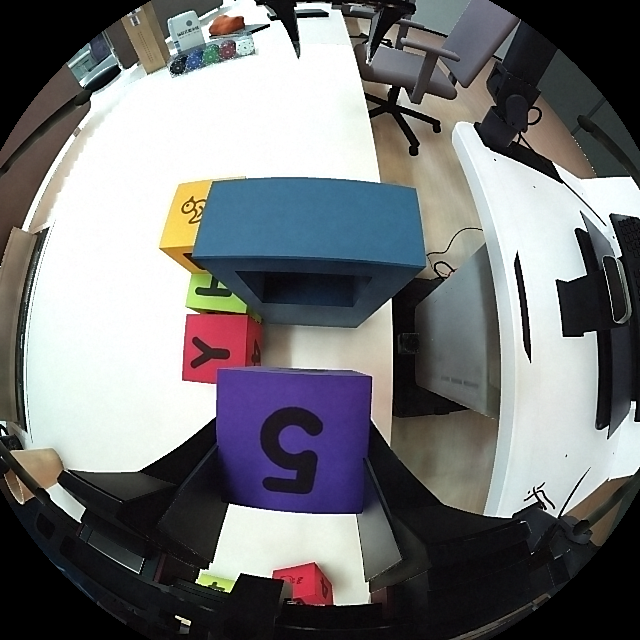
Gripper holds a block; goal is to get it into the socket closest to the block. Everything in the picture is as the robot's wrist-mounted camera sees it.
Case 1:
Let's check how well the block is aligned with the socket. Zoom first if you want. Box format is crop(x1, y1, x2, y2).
crop(140, 170, 470, 500)
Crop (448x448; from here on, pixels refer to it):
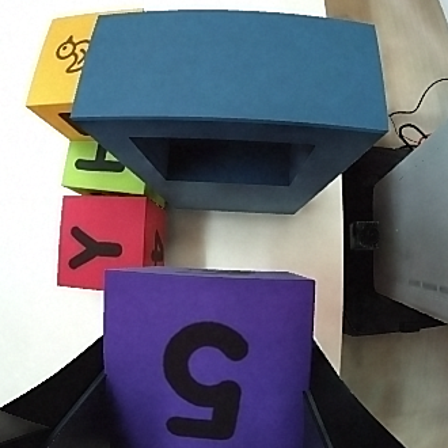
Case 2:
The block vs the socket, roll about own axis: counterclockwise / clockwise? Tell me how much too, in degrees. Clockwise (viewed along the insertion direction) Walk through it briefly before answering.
Across its leading end, its midline runs from (136, 267) to (299, 274)
Matched to the socket, that would run from (135, 267) to (299, 274)
So it's rolled about 1° counterclockwise
So: counterclockwise, 1 degree
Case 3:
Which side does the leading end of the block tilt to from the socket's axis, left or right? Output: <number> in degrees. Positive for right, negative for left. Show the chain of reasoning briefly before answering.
Leading end at (216, 272)
50 mm back along its center line: (212, 423)
If it were straight, that would be at (210, 424)
The difference has a component of 2.3 px right
At about 3.15 px/mm, that's 2.3 / 3.15 = 0.7 mm
Its back end leans asin(0.7 / 50) = 1° that way, so its leading end points left
So: -1
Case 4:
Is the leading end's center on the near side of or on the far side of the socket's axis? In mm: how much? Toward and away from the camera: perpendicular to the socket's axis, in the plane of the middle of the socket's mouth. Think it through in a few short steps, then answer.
Leading end at (216, 272), socket at (224, 165)
Gap along the axis ≈ 34.9 mm
Pushed straight in, it lands at (222, 159)
Its miss has a component of 6.4 px to the near side
Scale that way ≈ 0.87 px/mm
Offset = 6.4 / 0.87 = 7.4 mm
So: near side, 7.4 mm
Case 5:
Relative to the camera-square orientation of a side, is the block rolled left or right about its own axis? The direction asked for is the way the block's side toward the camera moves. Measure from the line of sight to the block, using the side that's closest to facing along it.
left
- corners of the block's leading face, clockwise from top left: (103, 269), (156, 265), (289, 271), (316, 279)
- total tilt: 1 degree
